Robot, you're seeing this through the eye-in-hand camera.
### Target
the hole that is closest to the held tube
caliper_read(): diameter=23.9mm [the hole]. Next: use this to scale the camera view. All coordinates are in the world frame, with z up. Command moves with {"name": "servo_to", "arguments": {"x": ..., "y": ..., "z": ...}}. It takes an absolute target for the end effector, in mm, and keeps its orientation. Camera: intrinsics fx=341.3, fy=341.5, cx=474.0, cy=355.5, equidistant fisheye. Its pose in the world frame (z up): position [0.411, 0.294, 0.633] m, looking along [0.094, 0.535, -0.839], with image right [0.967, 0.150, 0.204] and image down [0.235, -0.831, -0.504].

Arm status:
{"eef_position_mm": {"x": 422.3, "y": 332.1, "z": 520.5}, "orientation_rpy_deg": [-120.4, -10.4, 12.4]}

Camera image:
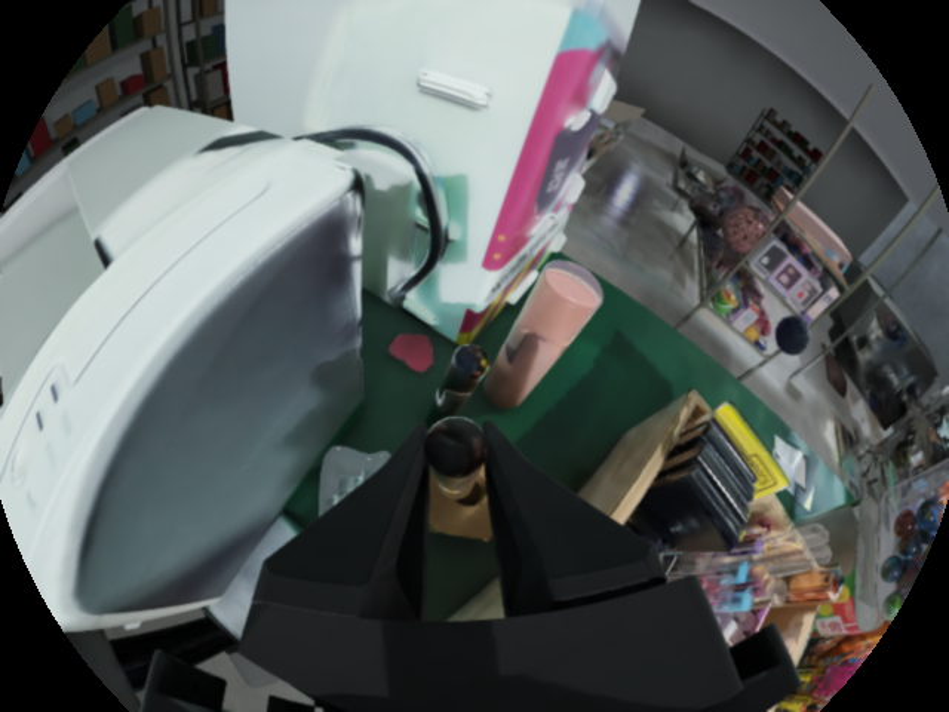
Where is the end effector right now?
{"x": 422.3, "y": 332.1, "z": 520.5}
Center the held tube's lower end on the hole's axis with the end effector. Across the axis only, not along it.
{"name": "servo_to", "arguments": {"x": 433.9, "y": 334.3, "z": 520.5}}
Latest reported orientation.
[-120.4, -10.4, 12.4]
